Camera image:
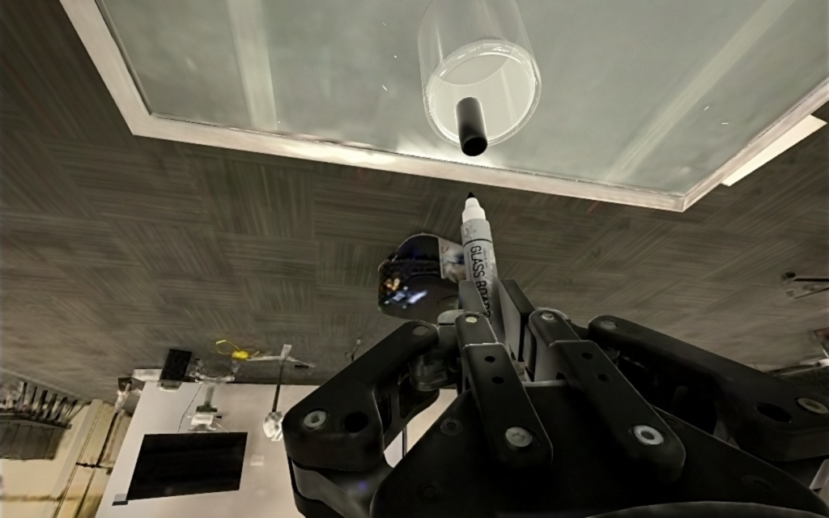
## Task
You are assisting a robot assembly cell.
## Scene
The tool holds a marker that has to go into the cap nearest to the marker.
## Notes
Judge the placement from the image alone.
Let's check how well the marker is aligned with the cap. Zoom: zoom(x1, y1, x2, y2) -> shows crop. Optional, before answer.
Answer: zoom(410, 140, 530, 260)
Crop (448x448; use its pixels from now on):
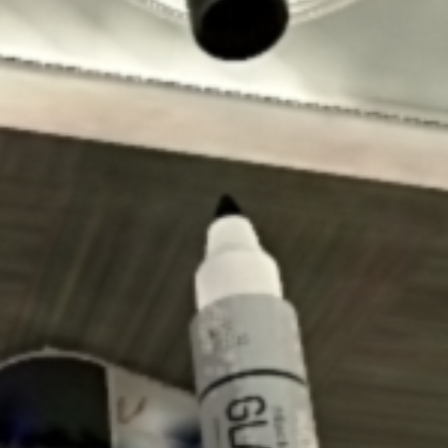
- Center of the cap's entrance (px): (240,24)
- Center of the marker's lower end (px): (225,196)
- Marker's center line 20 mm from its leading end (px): (239,301)
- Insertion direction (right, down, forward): [-0.02, -0.84, 0.54]
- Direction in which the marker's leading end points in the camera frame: [-0.03, -0.87, 0.49]
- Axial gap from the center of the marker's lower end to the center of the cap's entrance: 30.1 mm
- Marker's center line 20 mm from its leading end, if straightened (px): (240,296)
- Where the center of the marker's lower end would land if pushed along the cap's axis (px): (206,64)

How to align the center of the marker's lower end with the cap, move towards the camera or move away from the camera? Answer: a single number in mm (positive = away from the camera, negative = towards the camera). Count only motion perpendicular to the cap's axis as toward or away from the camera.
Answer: -6.7

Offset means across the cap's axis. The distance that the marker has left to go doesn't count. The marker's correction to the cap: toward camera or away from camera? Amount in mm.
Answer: Toward camera, 6.7 mm.

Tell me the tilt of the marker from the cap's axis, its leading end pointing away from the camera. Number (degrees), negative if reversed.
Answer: -3

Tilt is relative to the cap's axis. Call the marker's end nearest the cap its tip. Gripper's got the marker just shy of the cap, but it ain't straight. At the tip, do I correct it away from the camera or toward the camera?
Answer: Away
